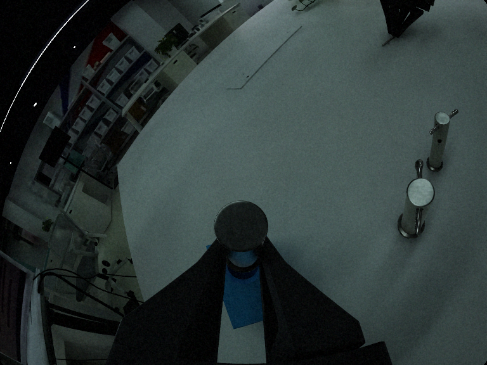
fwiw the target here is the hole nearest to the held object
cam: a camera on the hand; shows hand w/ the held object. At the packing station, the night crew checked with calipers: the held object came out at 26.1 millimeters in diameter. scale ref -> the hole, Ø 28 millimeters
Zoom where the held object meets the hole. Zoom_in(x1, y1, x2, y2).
zoom_in(190, 200, 310, 320)
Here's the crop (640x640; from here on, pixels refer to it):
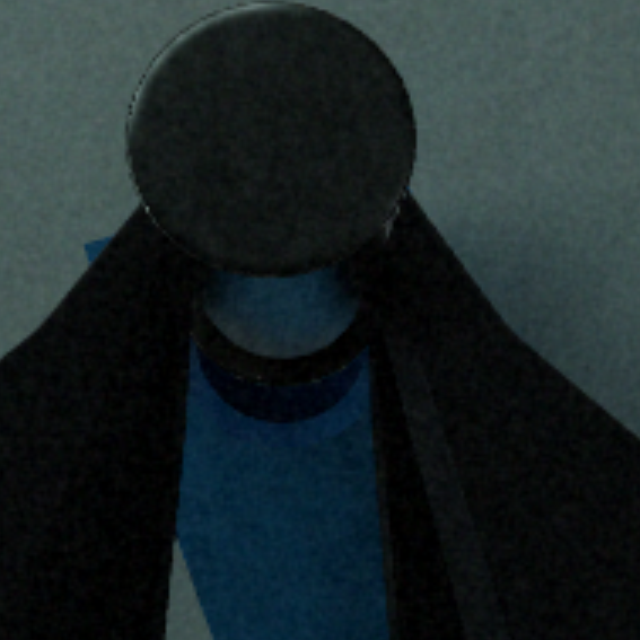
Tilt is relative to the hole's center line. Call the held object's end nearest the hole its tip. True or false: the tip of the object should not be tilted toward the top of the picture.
False
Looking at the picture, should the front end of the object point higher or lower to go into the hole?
higher
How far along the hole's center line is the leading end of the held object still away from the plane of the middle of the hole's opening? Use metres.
Hard to tell when looking along the axis: probably 0.008 to 0.024 m. A look from the side would settle it.
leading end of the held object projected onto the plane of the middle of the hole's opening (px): (282, 284)
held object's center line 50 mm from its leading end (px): (274, 184)
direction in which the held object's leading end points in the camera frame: [0.01, 0.47, 0.88]
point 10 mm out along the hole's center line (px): (283, 348)
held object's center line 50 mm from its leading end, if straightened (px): (286, 264)
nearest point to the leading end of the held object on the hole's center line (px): (284, 349)
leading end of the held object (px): (282, 282)
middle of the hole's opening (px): (283, 346)
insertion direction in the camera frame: [-0.01, 0.36, 0.93]
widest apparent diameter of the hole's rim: 211 px
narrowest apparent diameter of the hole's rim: 204 px
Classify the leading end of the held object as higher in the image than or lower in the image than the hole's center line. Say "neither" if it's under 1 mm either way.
higher
